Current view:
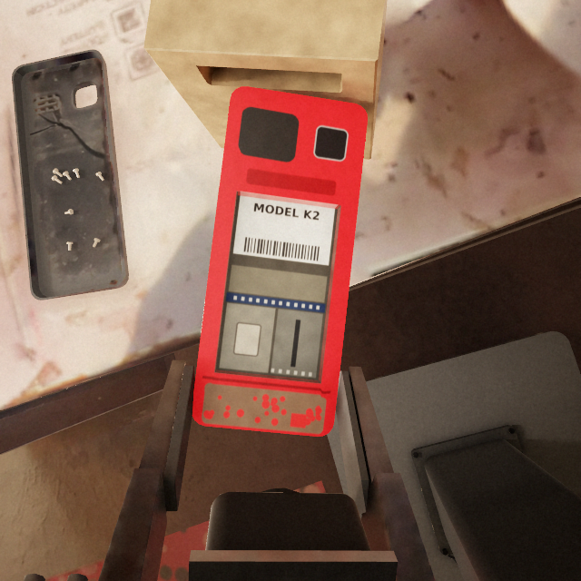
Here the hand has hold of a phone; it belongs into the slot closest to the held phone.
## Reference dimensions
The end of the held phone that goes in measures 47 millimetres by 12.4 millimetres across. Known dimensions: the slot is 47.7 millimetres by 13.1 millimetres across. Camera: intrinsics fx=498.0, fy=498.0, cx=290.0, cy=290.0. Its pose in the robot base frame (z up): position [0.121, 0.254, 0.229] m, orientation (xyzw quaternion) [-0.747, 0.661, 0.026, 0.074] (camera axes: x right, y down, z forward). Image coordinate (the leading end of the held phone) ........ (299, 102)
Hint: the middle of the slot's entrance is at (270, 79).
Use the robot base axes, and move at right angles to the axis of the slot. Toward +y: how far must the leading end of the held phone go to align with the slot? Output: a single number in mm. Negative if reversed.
8.7
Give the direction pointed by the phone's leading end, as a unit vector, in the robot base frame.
[1.00, 0.01, 0.01]
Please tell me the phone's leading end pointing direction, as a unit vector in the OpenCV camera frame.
[0.12, -0.99, 0.05]
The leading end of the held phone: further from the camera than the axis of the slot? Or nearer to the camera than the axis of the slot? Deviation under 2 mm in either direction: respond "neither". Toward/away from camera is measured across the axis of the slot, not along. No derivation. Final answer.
further
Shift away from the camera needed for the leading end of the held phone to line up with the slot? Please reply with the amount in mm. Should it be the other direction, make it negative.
-8.3
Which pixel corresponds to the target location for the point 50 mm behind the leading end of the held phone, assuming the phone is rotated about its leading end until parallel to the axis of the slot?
(281, 243)
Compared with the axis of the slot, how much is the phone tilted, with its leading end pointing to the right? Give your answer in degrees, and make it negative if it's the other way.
-1
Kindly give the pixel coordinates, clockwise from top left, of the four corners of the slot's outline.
(196, 65), (341, 73), (343, 92), (208, 85)
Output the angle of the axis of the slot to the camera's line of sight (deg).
64°
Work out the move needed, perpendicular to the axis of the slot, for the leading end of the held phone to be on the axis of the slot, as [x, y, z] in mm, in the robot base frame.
[0.0, 8.7, 10.3]
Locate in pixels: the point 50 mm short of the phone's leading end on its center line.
(282, 243)
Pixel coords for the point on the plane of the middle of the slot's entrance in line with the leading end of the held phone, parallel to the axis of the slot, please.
(300, 95)
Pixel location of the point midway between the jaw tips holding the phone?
(266, 382)
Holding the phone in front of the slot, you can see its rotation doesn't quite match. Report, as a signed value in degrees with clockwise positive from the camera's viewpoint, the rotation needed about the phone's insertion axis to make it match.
-14 degrees
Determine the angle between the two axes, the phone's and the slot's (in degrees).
1°
